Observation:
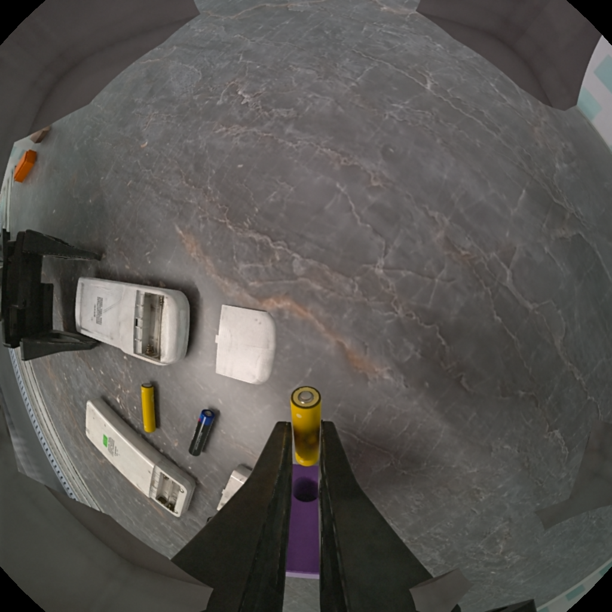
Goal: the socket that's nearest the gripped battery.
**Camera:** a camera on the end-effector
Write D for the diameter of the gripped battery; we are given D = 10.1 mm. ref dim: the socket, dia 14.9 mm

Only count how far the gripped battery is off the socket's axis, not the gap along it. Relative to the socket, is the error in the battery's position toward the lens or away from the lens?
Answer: Away from the lens
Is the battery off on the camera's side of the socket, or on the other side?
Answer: the other side
